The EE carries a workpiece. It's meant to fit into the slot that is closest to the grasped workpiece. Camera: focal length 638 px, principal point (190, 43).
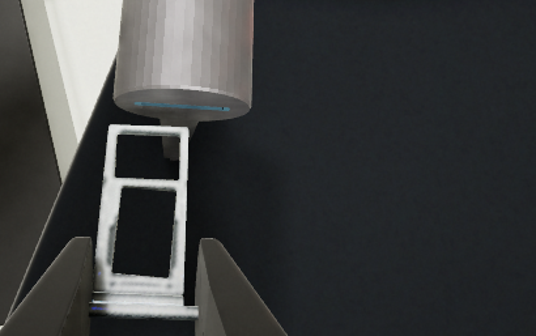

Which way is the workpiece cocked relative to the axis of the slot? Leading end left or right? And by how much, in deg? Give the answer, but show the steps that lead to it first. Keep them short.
Leading end at (148, 126)
30 mm back along its center line: (139, 300)
If it were straight, that would be at (135, 300)
The difference has a component of 4.4 px right
At about 6.02 px/mm, that's 4.4 / 6.02 = 0.7 mm
Its back end leans asin(0.7 / 30) = 1° that way, so its leading end points left
Answer: left, 1°

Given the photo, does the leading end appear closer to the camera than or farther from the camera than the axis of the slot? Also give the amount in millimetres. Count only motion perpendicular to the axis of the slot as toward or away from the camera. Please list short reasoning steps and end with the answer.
Leading end at (148, 126), slot at (182, 106)
Gap along the axis ≈ 4.8 mm
Pushed straight in, it lands at (150, 100)
Its miss has a component of 3.8 px closer to the camera
Scale that way ≈ 1.24 px/mm
Offset = 3.8 / 1.24 = 3.1 mm
Answer: closer, 3.1 mm

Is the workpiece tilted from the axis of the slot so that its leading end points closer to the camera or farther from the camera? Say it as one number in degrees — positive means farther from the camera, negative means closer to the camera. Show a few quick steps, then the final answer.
If it were straight, the workpiece would be seen about 79° from end-on
It's seen about 71° from end-on
Its back end leans 79 - 71 = 8° closer to the camera, so its leading end points farther from the camera
Answer: +8

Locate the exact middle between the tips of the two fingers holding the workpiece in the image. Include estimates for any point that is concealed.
(144, 267)

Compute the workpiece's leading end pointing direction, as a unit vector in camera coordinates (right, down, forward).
[0.02, -0.89, 0.45]
